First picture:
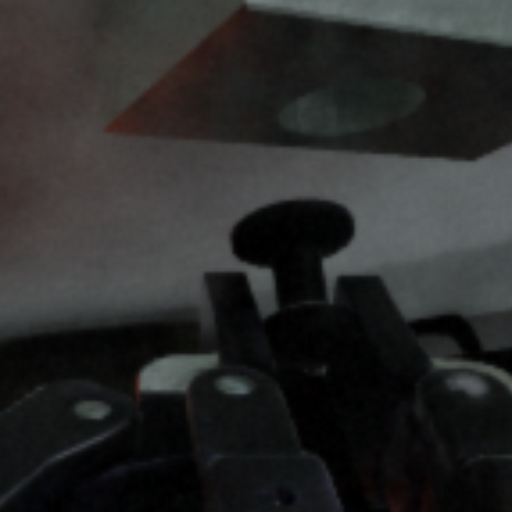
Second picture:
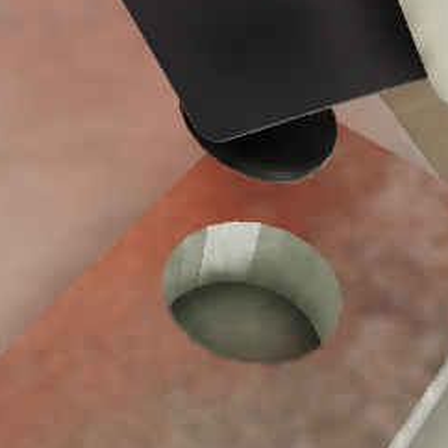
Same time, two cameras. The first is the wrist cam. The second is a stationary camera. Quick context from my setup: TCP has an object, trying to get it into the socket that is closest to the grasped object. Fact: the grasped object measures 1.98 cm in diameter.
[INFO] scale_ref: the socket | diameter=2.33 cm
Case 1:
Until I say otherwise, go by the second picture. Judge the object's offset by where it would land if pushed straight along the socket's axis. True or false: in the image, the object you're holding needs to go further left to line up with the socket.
False
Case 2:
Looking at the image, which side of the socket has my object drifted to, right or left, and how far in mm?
Left, 4.2 mm
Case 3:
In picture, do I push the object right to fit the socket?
Yes
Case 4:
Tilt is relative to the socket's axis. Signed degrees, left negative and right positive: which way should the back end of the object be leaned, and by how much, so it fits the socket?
-12°
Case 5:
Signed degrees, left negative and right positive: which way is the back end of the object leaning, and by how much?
+12°
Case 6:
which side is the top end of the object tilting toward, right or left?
right
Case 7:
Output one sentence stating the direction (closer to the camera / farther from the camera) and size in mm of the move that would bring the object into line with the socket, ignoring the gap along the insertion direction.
Move it 11.2 mm closer to the camera.
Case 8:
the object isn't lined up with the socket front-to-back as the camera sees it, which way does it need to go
forward, toward the camera
